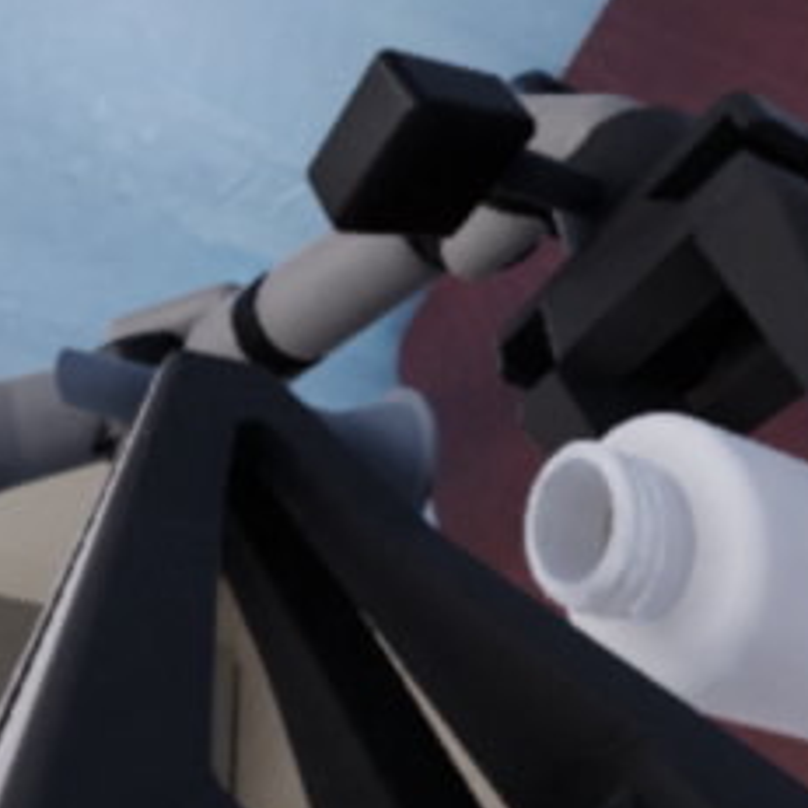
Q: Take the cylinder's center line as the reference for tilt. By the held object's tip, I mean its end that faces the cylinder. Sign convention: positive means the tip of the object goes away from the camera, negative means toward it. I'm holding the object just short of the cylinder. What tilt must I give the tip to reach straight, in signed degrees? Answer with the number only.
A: -5

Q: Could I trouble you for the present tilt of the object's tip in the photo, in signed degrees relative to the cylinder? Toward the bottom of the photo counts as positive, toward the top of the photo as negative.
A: -2°

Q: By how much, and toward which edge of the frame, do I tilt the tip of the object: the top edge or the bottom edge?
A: 2° toward the bottom edge

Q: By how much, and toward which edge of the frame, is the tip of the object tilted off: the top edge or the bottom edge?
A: 2° toward the top edge
